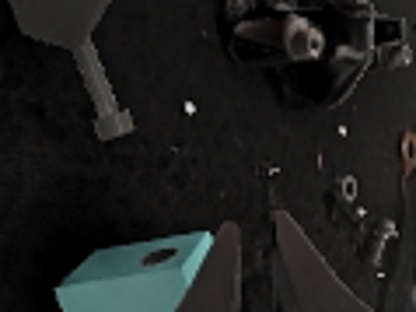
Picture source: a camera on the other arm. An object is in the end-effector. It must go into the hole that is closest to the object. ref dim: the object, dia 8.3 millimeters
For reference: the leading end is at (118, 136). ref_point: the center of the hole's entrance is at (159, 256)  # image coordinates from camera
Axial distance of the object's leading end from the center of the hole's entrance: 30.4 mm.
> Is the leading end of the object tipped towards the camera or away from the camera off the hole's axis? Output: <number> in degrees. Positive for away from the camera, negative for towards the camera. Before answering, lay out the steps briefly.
If it were straight, the object would be seen about 84° from end-on
It's seen about 86° from end-on
Its tail end leans 86 - 84 = 2° away from the camera, so its leading end points towards the camera
Answer: -2
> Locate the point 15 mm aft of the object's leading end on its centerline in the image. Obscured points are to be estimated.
(93, 74)
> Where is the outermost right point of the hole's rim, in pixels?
(177, 250)
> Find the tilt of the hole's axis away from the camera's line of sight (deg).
71
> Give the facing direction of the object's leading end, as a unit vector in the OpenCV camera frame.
[0.34, 0.93, 0.15]
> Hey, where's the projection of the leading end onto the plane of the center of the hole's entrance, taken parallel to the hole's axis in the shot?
(157, 257)
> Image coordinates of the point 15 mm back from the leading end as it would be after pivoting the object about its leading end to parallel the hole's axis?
(98, 72)
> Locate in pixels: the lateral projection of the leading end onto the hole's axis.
(120, 135)
